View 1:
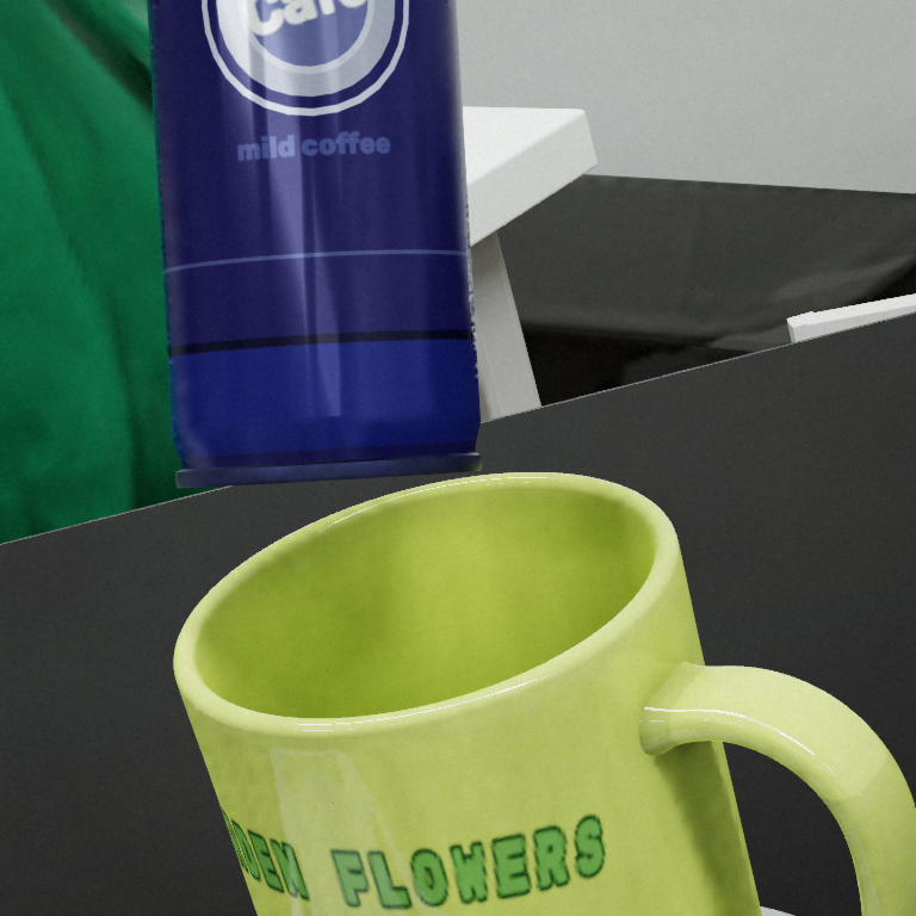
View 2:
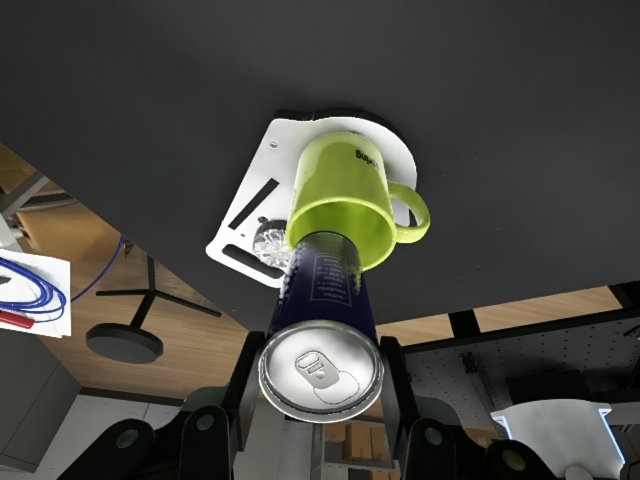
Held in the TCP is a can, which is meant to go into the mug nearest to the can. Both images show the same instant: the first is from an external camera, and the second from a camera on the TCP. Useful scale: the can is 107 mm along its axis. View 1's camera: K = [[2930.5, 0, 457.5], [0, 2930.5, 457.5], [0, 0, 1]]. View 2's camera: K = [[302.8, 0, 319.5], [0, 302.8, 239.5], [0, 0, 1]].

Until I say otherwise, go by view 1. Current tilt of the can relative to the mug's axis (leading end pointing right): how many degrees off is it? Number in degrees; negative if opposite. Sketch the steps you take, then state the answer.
Leading end at (329, 479)
50 mm back along its center line: (311, 173)
If it were straight, that would be at (246, 196)
The difference has a component of 69.1 px right
At about 6.26 px/mm, that's 69.1 / 6.26 = 11.0 mm
Its rear end leans asin(11.0 / 50) = 13° that way, so its leading end points left
So: -13

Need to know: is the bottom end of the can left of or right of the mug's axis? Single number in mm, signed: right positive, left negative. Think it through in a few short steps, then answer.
Leading end at (329, 479), mug at (421, 589)
Gap along the axis ≈ 21.0 mm
Pushed straight in, it lands at (362, 591)
Its miss has a component of 57.6 px left
Scale that way ≈ 6.06 px/mm
Offset = 57.6 / 6.06 = 9.5 mm
So: -9.5

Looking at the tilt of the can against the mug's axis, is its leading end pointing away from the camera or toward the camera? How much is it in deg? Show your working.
If it were straight, the can would be seen about 67° from end-on
It's seen about 90° from end-on
Its rear end leans 90 - 67 = 23° away from the camera, so its leading end points toward the camera
So: toward, 23°

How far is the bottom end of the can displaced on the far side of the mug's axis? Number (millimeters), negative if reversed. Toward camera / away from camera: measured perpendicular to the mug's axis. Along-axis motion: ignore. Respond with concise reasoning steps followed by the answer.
View 1: leading end at (329, 479), mug at (421, 589)
View 2: leading end at (325, 262), mug at (340, 241)
Let g be the gap along the axis, d the offset away from view 1's camera, and s the offset to the right in view 1
s ≈ -9.5 mm
In view 1 it looks 21.3 mm out along the axis: 0.9 g + 0.43 d = 21.3
In view 2 it looks 14.9 mm out along the axis: 0.73 g - 0.61 d - 0.31 s = 14.9
Solving: g = 21.0 mm, d = 5.6 mm
So: 5.6

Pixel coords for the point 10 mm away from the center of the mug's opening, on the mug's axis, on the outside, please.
(406, 535)

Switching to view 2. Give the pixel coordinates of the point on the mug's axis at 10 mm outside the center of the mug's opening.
(340, 251)

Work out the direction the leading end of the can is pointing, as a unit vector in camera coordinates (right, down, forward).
[0.03, -0.36, 0.93]

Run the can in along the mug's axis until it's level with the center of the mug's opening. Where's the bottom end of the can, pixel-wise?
(326, 240)
